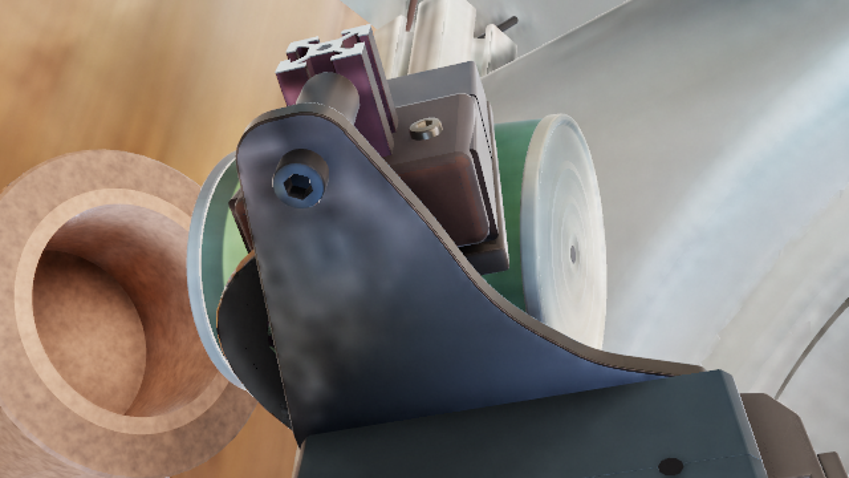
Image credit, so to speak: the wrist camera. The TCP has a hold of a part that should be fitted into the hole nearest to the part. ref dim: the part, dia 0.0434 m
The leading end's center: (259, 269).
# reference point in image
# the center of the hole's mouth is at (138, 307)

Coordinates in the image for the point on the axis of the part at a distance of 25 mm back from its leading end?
(386, 262)
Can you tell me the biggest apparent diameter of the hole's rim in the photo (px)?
220 px
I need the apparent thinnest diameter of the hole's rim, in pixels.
189 px
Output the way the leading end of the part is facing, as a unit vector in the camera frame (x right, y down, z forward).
[-0.92, 0.05, 0.39]
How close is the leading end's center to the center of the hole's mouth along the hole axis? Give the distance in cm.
4.00 cm
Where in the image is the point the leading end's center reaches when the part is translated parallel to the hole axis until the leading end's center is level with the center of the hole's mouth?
(141, 321)
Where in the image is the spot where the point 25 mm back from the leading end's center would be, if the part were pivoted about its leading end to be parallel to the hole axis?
(353, 227)
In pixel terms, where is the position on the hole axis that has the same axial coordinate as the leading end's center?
(256, 253)
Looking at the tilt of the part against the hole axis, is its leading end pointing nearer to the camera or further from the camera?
Nearer
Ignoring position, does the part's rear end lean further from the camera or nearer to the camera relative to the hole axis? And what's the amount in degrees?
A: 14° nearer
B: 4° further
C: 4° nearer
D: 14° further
D
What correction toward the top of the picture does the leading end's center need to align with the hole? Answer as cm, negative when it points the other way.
0.28
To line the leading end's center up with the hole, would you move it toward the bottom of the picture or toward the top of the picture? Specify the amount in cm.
Up, 0.28 cm
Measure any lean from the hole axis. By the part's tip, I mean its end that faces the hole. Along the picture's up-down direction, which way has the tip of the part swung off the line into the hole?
Upward
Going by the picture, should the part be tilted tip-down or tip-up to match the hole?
tip-down
